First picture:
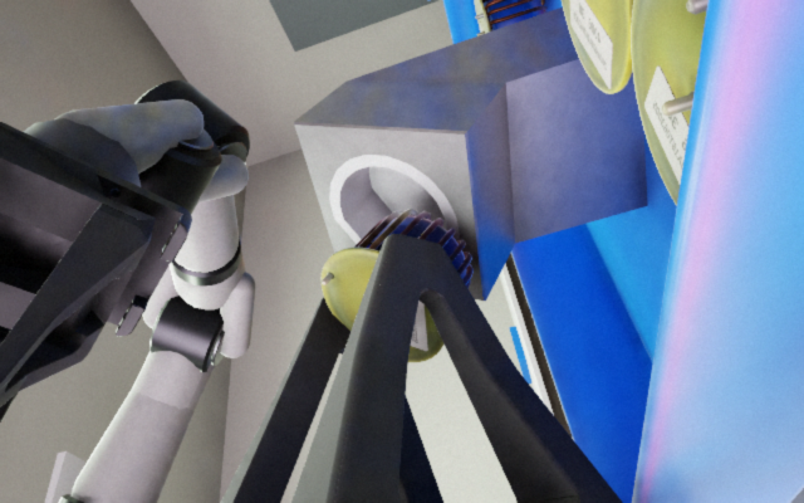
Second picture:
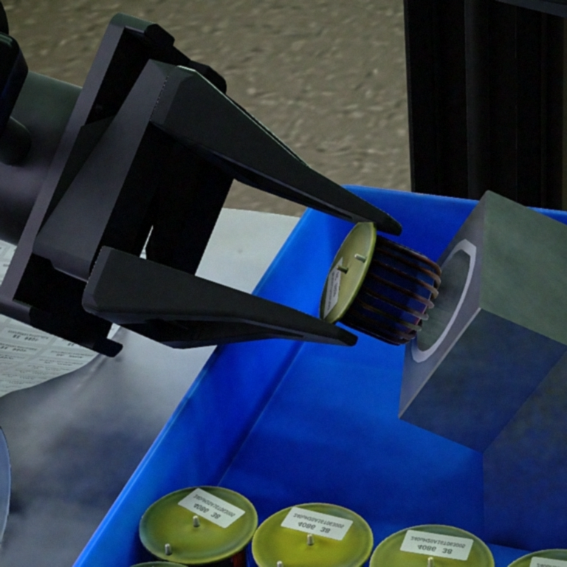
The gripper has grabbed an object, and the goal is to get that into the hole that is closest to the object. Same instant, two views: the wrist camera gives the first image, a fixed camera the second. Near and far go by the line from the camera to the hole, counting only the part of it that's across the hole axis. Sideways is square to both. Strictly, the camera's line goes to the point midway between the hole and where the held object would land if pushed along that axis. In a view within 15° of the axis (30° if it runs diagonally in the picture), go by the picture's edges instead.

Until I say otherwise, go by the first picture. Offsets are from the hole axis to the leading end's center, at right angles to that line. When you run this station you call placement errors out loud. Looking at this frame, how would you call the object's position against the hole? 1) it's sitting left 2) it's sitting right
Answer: 2

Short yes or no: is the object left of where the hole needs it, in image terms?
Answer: No

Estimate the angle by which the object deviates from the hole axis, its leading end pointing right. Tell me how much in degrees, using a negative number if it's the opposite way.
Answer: 3
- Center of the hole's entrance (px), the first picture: (391, 219)
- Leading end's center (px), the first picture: (427, 250)
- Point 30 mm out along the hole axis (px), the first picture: (337, 287)
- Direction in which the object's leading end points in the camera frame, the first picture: [0.48, -0.56, 0.68]
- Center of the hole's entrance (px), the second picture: (443, 298)
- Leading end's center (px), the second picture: (421, 303)
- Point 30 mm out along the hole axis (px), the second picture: (354, 260)
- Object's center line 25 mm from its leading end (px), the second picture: (350, 273)
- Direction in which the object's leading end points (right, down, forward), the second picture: [0.89, 0.38, 0.25]
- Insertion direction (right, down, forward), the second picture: [0.90, 0.38, 0.19]
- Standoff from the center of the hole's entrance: 0.0021 m
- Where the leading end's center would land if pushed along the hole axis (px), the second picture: (427, 306)
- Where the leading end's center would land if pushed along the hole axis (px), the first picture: (430, 245)
